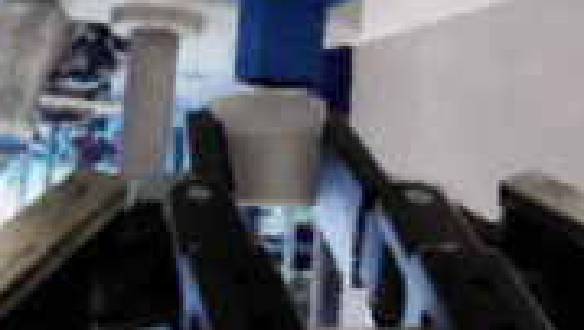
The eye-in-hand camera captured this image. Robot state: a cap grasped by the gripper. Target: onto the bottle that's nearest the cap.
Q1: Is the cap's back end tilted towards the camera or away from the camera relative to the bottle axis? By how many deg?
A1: 0 deg
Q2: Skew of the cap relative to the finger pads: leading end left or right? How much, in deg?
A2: right, 1 deg
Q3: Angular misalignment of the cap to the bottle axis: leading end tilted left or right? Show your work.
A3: Leading end at (266, 100)
20 mm back along its center line: (267, 191)
If it were straight, that would be at (260, 191)
The difference has a component of 6.9 px right
At about 4.65 px/mm, that's 6.9 / 4.65 = 1.5 mm
Its back end leans asin(1.5 / 20) = 4° that way, so its leading end points left
=> left
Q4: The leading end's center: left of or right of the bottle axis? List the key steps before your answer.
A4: Leading end at (266, 100), bottle at (277, 83)
Gap along the axis ≈ 3.8 mm
Pushed straight on, it lands at (267, 83)
Its miss has a component of 9.2 px left
Scale that way ≈ 4.55 px/mm
Offset = 9.2 / 4.55 = 2.0 mm
=> left
